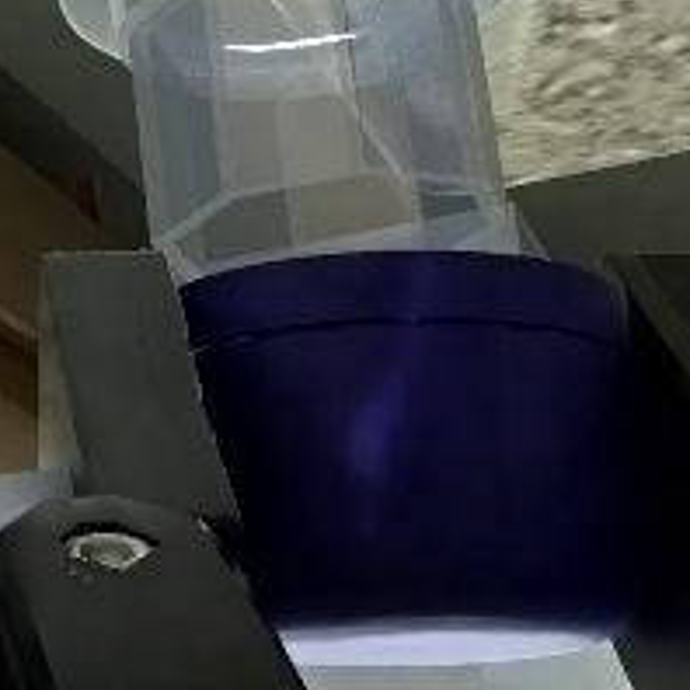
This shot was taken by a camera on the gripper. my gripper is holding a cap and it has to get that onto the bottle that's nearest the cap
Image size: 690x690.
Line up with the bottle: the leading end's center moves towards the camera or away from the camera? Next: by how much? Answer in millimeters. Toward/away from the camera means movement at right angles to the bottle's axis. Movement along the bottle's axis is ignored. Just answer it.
Away, 7.3 mm
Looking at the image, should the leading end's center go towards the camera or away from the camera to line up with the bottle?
Away
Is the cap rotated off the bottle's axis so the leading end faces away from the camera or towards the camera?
Towards
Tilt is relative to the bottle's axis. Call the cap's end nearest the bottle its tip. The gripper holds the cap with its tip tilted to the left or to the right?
The tip is tilted to the right.
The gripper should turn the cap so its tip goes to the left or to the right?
So the tip goes to the left.
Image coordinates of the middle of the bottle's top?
(331, 234)
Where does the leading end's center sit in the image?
(386, 308)
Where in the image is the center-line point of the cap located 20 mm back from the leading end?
(400, 635)
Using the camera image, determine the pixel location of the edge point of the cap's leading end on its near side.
(377, 249)
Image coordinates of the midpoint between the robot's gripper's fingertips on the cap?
(364, 412)
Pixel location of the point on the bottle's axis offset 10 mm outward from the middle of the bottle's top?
(351, 379)
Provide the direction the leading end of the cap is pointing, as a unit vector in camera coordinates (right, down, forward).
[0.00, -0.95, 0.31]
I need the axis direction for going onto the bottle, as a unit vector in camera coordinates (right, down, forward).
[-0.08, -0.92, 0.39]
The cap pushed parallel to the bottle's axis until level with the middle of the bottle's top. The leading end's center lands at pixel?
(369, 189)
